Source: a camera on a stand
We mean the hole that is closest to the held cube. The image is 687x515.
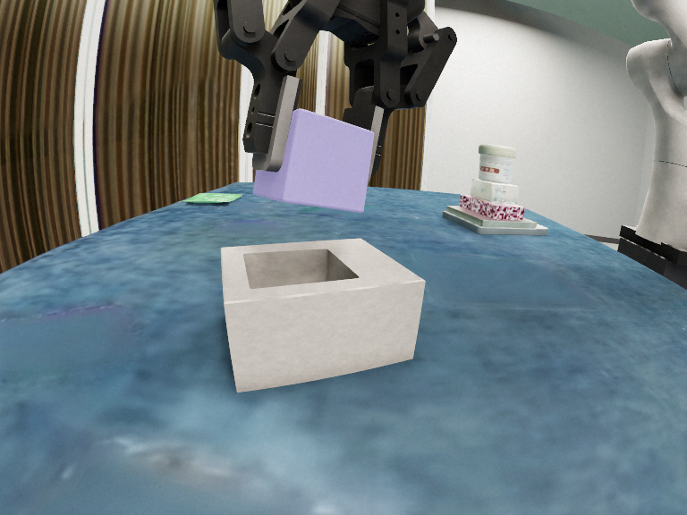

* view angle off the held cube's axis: 88°
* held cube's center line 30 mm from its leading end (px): (316, 136)

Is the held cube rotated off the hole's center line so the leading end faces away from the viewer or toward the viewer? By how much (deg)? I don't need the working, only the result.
toward, 7°

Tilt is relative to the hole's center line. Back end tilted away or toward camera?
away
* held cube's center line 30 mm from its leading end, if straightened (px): (306, 134)
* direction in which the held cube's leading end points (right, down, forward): [-0.17, 0.97, 0.18]
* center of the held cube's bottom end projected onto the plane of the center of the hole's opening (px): (304, 258)
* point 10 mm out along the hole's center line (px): (294, 242)

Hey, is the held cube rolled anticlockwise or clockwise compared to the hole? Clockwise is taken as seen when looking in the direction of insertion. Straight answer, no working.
anticlockwise
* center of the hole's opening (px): (294, 264)

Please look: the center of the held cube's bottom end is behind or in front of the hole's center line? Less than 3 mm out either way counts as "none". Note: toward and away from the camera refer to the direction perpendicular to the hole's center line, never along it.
behind
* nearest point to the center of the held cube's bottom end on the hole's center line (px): (294, 206)

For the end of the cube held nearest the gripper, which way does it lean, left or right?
right

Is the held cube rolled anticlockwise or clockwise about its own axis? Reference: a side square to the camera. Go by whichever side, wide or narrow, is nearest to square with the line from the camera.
anticlockwise
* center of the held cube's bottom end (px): (304, 203)
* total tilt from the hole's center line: 11°
